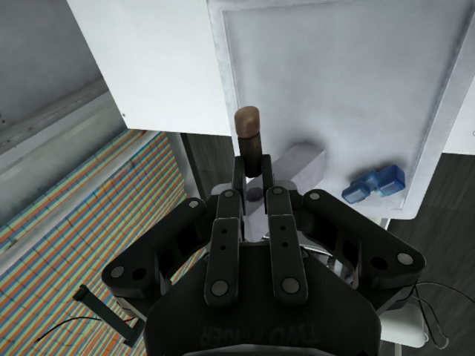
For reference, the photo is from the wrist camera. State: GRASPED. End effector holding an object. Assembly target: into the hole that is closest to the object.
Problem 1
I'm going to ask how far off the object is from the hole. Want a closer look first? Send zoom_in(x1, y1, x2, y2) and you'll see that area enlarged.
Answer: zoom_in(190, 100, 340, 250)
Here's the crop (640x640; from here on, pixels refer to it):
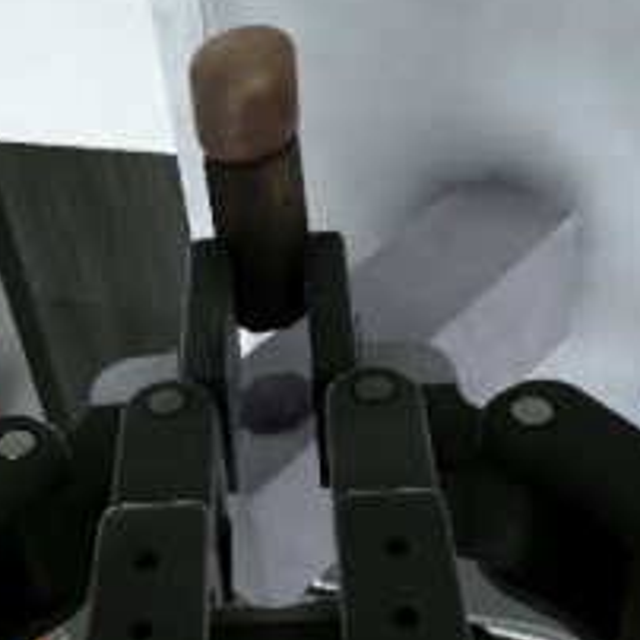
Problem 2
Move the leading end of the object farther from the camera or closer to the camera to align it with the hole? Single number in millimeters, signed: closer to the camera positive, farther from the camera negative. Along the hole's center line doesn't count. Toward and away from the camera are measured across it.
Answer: -1.8
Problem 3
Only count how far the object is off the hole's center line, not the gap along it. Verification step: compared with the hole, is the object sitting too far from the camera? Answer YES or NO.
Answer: NO
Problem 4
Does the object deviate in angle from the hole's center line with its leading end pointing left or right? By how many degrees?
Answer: Left, 1°
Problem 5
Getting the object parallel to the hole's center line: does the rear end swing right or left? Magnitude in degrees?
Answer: Left, 1°
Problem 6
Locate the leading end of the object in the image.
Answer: x=272, y=310
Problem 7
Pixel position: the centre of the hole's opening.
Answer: x=274, y=403
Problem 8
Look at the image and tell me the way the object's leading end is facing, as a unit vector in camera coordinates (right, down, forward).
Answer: [0.15, 0.76, 0.63]
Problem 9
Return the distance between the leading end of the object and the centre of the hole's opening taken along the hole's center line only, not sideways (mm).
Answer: 22.0 mm
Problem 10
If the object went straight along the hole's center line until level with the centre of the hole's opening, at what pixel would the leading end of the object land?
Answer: x=288, y=407
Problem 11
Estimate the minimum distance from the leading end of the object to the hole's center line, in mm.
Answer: 2.8 mm
